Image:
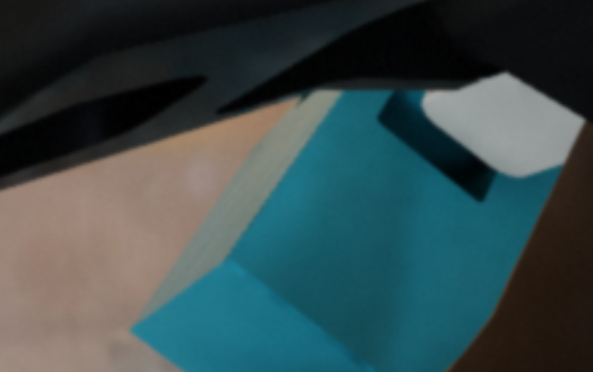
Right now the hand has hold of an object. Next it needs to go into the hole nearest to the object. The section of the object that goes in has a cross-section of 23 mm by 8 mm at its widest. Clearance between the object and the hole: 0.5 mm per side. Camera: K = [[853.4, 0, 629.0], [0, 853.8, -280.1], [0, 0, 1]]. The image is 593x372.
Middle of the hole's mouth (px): [441, 139]
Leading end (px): [470, 123]
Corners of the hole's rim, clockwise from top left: [402, 77], [503, 158], [481, 204], [375, 119]
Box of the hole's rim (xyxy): [375, 77, 503, 204]
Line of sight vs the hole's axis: 32 deg
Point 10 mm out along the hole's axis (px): [469, 120]
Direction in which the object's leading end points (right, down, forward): [-0.67, 0.50, 0.55]
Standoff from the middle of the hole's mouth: 9.8 mm
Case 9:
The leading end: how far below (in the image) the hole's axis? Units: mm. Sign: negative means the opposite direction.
0.5
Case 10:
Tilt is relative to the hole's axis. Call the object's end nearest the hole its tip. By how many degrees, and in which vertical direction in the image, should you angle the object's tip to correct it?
7° down
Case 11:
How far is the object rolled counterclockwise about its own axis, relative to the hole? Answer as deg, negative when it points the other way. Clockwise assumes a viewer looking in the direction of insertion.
5
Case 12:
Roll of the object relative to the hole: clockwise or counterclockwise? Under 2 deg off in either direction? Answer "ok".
Counterclockwise
